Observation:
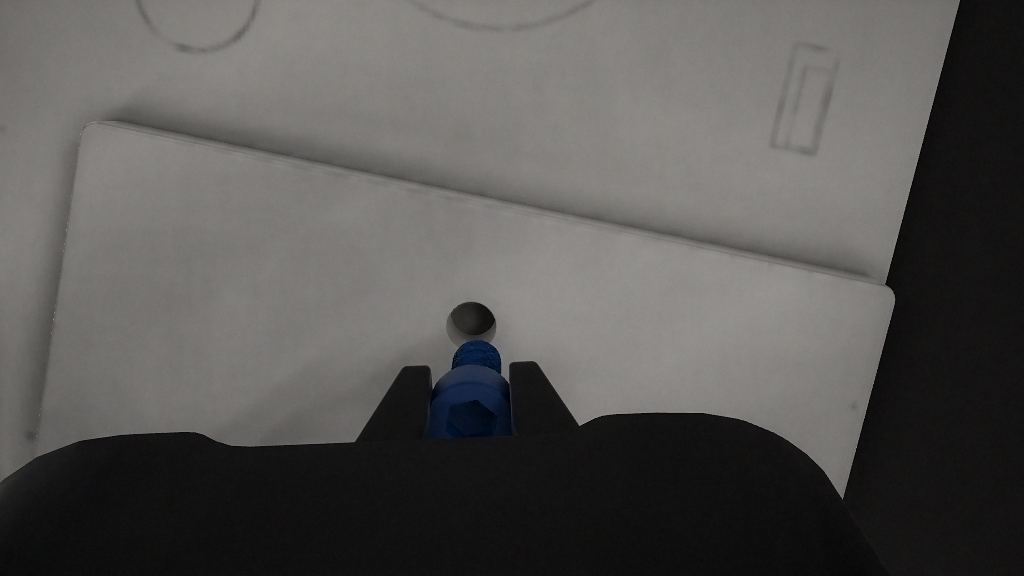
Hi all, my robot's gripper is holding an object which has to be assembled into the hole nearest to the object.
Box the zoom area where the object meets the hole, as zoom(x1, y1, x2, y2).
zoom(380, 280, 550, 450)
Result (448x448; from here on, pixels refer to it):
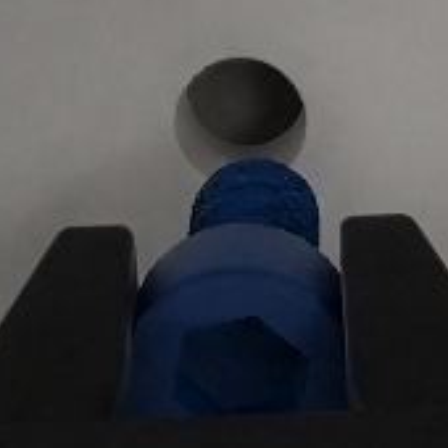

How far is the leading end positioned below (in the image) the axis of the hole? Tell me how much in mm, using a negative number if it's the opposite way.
2.6

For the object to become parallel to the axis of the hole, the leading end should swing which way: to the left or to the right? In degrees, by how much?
0°

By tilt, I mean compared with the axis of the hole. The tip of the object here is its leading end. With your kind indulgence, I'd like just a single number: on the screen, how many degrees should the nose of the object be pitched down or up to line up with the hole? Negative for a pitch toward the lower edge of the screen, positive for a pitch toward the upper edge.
-5°

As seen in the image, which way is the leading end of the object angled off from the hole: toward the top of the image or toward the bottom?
top

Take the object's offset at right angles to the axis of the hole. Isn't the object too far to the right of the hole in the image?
Yes

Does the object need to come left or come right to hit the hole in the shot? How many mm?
Left, 1.6 mm

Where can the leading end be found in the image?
[256, 216]

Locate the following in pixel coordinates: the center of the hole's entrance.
[240, 122]

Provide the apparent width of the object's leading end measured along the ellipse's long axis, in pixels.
130

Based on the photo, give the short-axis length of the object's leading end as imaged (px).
121

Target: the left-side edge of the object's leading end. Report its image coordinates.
[191, 216]

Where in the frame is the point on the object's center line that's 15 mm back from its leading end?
[247, 294]

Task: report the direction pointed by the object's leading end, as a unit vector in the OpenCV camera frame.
[0.00, -0.24, 0.97]

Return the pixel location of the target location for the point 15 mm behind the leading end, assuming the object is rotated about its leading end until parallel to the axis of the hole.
[248, 273]

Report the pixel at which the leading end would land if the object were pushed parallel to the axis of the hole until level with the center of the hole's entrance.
[263, 158]
